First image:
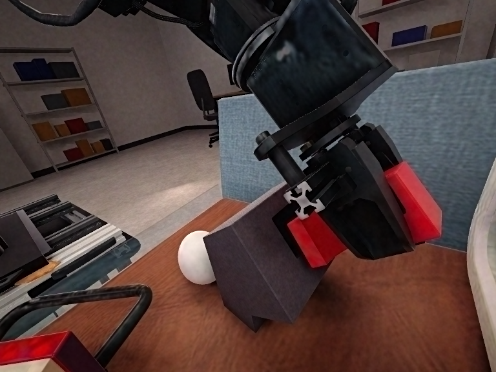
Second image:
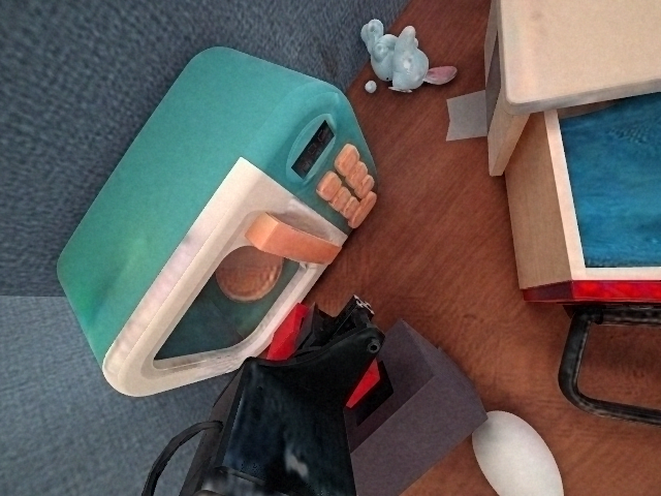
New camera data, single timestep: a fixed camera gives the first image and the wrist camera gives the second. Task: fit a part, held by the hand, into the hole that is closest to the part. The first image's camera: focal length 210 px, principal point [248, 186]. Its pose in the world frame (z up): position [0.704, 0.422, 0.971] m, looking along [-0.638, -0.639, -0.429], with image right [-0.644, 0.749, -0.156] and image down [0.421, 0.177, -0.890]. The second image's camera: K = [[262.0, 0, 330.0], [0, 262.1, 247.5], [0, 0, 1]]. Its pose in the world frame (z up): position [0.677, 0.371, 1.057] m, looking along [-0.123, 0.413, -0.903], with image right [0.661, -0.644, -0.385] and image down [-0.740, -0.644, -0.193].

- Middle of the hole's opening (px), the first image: [296, 225]
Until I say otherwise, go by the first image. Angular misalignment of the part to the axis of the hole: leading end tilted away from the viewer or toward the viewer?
Toward
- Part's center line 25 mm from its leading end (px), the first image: [346, 221]
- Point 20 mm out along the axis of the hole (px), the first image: [322, 218]
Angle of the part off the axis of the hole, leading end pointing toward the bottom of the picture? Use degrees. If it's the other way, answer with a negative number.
6.3
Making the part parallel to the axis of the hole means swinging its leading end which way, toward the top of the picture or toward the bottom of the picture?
Up
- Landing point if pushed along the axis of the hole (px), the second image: [369, 380]
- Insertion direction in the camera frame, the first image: [-0.53, 0.35, 0.77]
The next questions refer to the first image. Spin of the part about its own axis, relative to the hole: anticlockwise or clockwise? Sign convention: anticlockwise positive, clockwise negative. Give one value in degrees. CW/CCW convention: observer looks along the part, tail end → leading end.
-7.9
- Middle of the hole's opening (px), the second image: [370, 390]
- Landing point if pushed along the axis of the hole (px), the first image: [303, 237]
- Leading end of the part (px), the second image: [362, 375]
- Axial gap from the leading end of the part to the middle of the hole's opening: 6 mm
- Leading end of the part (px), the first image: [310, 235]
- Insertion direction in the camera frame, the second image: [0.75, 0.64, 0.17]
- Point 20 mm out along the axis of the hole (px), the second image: [346, 372]
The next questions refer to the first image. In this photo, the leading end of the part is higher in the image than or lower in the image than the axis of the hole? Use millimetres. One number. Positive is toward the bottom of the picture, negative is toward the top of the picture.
8
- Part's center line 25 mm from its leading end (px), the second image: [330, 358]
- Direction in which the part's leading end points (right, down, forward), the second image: [0.82, 0.53, 0.21]
